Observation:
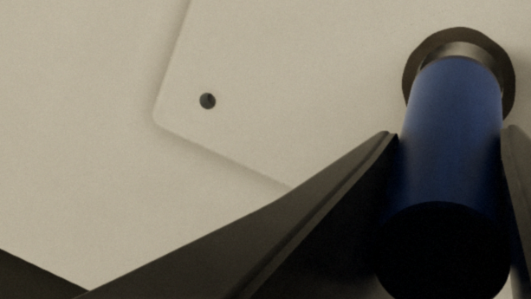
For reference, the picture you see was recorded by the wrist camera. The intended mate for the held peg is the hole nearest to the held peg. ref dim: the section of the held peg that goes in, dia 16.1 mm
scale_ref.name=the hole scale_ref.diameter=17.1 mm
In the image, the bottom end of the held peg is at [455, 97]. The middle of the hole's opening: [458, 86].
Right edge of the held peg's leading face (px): [501, 97]
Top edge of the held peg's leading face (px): [456, 54]
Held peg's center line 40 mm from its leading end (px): [443, 216]
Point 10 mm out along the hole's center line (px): [455, 94]
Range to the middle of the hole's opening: 13.7 cm
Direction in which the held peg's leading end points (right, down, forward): [0.10, -0.43, 0.90]

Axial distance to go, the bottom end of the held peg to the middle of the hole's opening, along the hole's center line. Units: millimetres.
Can't tell exactly when looking along the axis: about 1 to 16 mm. A look from the side would help.
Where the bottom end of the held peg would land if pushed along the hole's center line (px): [458, 88]

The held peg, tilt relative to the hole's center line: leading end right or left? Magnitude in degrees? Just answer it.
Left, 1 deg

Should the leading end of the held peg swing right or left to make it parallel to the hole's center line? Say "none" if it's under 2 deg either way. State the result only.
none

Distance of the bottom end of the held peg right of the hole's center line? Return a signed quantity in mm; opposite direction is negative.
0.0

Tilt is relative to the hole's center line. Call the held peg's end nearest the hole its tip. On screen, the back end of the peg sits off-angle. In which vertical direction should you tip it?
Up
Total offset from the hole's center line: 0.5 mm
